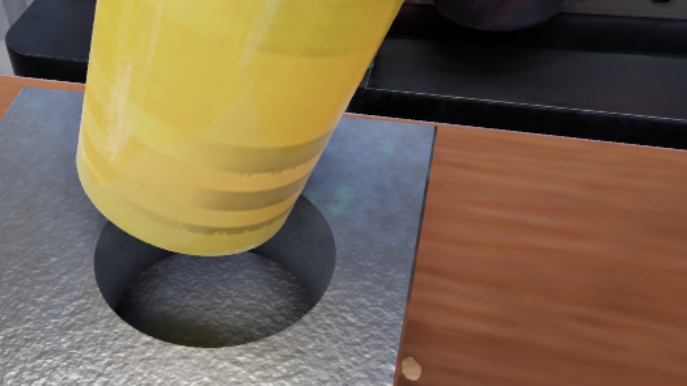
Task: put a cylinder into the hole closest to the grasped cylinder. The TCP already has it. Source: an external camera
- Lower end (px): [184, 177]
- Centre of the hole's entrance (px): [211, 250]
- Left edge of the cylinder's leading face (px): [75, 158]
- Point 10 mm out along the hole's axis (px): [210, 191]
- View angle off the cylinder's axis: 53°
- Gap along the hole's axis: 5 mm
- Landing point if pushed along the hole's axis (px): [185, 207]

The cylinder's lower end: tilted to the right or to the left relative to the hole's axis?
Left

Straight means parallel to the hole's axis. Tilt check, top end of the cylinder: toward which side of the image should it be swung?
Left

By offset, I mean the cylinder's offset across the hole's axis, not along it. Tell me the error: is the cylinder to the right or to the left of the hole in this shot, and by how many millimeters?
To the left, 3 millimeters

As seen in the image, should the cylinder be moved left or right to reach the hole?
Right

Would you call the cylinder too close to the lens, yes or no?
No

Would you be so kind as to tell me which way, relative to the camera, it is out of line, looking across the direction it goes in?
Away from the camera
